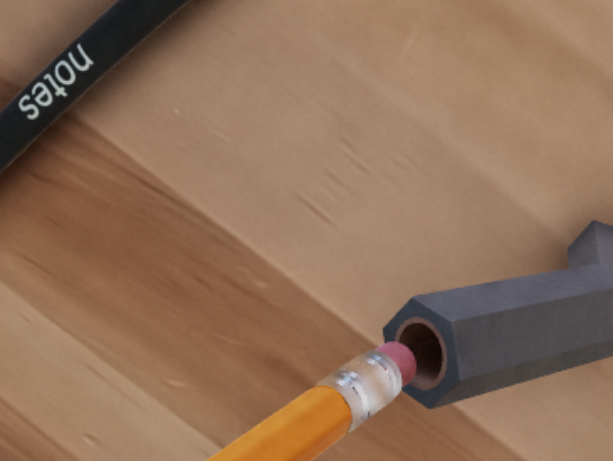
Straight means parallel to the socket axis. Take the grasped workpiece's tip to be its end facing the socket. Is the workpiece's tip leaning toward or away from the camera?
It's leaning away from the camera.
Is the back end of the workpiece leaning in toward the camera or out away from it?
toward
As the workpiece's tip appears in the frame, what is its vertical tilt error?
Tip tilted up
